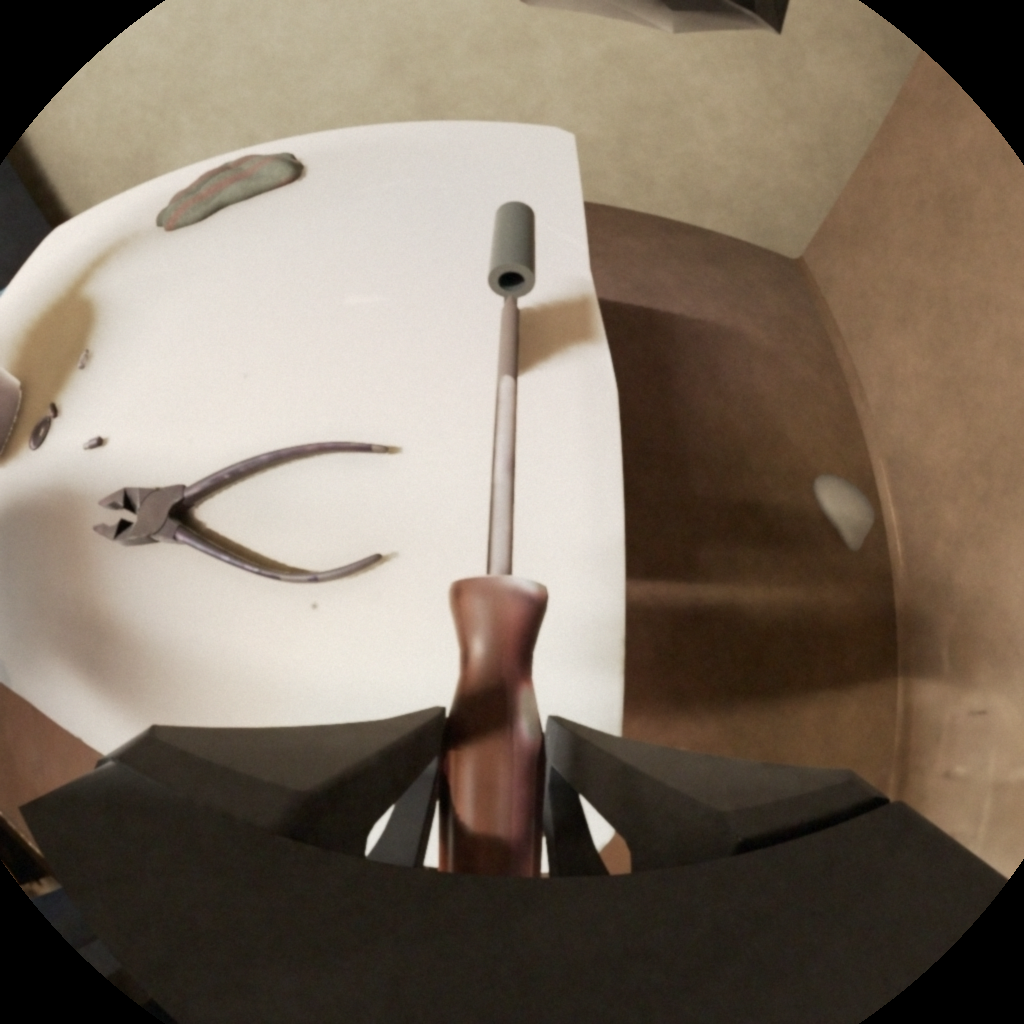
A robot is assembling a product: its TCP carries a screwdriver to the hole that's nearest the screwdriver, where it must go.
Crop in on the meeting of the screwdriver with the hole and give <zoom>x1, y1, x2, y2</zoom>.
<zoom>440, 250, 600, 410</zoom>
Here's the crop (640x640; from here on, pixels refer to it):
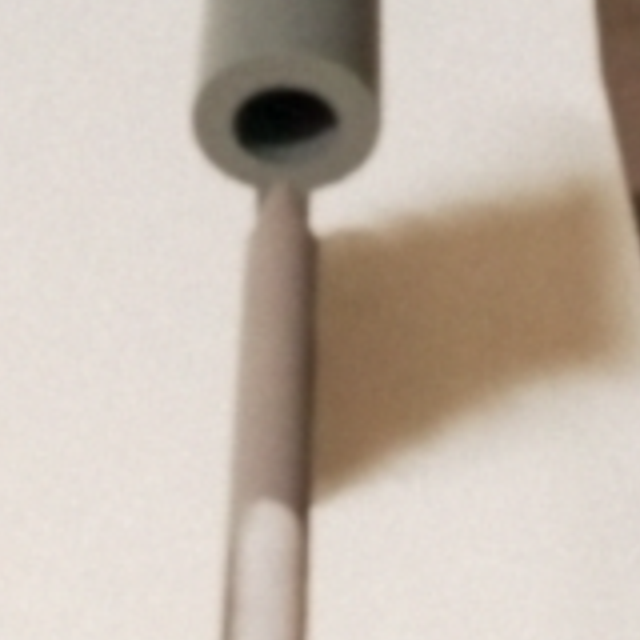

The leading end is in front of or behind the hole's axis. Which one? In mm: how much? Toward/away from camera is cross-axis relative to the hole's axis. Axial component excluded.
3.7 mm in front

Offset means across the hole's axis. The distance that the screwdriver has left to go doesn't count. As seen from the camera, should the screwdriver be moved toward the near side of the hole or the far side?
far

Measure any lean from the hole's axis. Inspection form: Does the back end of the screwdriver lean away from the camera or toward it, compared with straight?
The back end leans 2° toward the camera.

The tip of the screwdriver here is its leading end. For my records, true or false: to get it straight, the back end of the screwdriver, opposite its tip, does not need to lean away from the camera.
False
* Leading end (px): x=284, y=187
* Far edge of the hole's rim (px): x=284, y=166
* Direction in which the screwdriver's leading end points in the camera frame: [0.03, -0.93, 0.36]
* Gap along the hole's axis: 13.2 mm
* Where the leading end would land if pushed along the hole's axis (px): x=289, y=96
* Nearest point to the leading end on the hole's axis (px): x=281, y=218
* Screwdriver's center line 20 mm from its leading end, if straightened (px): x=276, y=350
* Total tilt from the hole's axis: 2°
